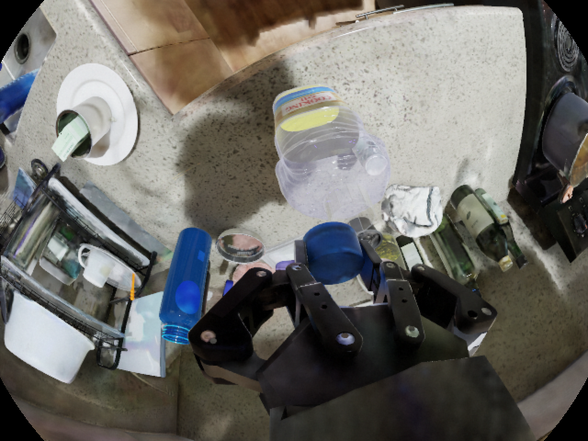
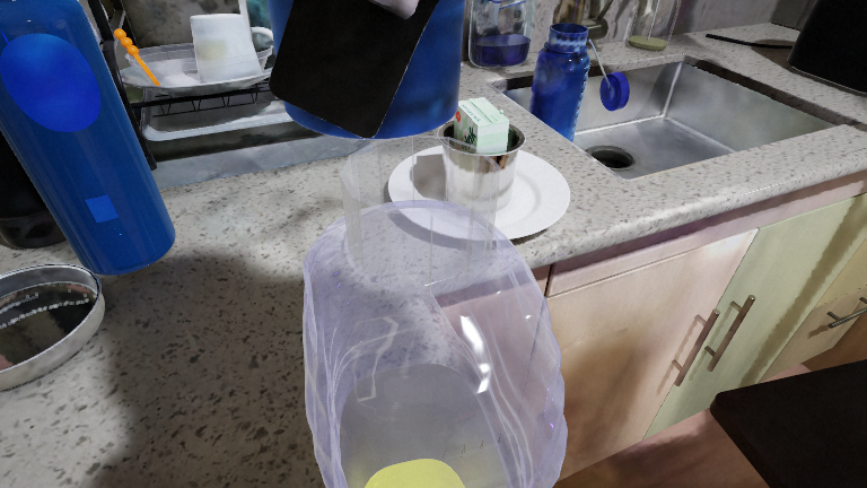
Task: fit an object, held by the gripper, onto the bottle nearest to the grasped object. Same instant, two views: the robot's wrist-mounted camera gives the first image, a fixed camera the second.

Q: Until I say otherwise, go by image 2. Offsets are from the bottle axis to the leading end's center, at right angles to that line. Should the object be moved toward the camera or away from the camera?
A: toward the camera

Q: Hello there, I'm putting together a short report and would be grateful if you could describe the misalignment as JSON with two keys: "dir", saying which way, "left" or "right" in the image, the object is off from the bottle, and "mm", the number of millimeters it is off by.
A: {"dir": "left", "mm": 10.8}
